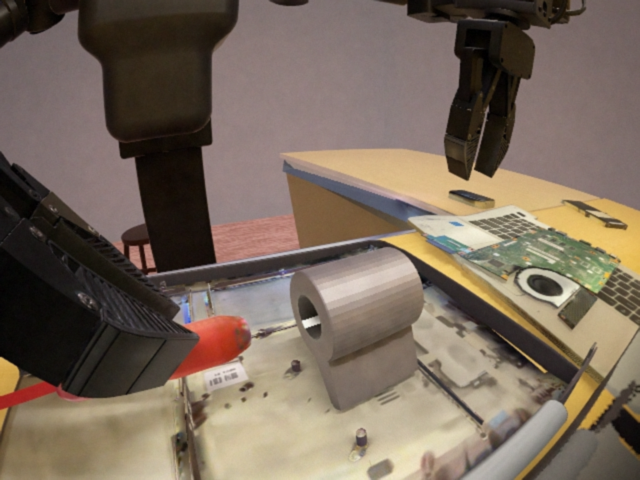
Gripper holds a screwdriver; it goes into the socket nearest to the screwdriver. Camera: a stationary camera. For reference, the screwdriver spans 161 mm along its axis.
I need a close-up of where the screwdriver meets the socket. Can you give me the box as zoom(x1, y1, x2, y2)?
zoom(180, 190, 380, 390)
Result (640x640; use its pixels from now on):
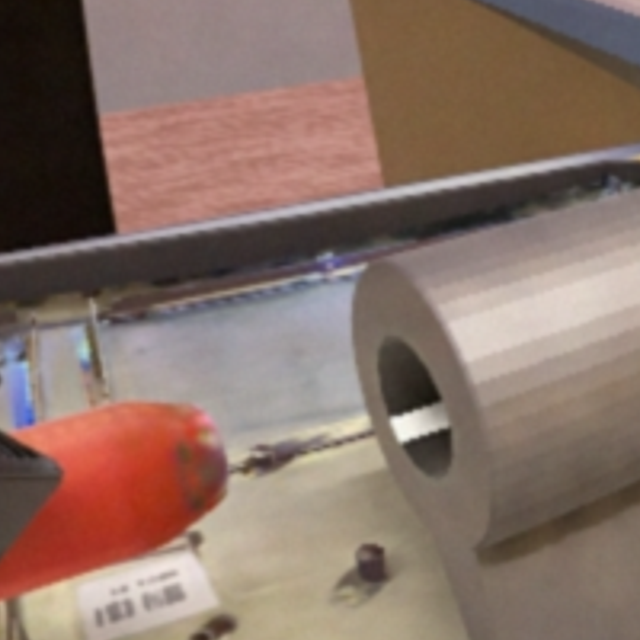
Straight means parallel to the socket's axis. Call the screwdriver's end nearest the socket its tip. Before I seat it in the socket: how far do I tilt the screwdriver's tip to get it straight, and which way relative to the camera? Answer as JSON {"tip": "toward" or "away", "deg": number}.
{"tip": "toward", "deg": 11}
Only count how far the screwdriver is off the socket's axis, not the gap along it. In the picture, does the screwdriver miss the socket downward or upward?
It misses upward in the picture.
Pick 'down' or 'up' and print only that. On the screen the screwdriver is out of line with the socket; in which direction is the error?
up
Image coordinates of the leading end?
(213, 445)
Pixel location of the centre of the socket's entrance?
(413, 409)
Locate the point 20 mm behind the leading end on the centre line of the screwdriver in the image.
(83, 490)
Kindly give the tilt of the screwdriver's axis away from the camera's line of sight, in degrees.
72°
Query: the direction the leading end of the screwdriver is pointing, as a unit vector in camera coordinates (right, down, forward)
[0.78, -0.19, 0.60]
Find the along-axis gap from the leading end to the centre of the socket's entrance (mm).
30.6 mm
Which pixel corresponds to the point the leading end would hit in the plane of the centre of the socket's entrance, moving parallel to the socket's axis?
(406, 386)
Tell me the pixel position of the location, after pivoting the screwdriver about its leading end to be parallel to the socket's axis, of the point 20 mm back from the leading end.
(78, 482)
